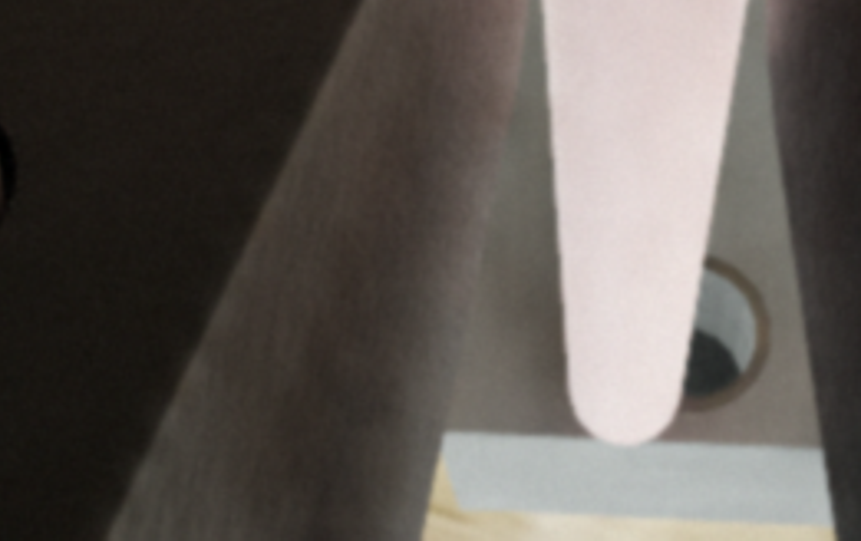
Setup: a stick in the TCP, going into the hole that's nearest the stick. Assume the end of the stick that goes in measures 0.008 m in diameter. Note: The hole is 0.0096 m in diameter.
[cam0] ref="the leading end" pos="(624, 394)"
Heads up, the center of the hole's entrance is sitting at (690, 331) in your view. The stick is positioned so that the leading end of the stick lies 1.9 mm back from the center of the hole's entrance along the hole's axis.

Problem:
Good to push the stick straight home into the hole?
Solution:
No. Move the stick 4.9 mm right and 4.9 mm toward the top of the picture. Then slide it straight in.
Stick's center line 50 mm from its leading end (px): (633, 211)
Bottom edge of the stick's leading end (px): (625, 448)
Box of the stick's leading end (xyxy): [571, 341, 678, 447]
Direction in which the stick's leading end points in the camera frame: [0.03, 0.39, 0.92]
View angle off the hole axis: 13 degrees
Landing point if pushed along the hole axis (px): (624, 399)
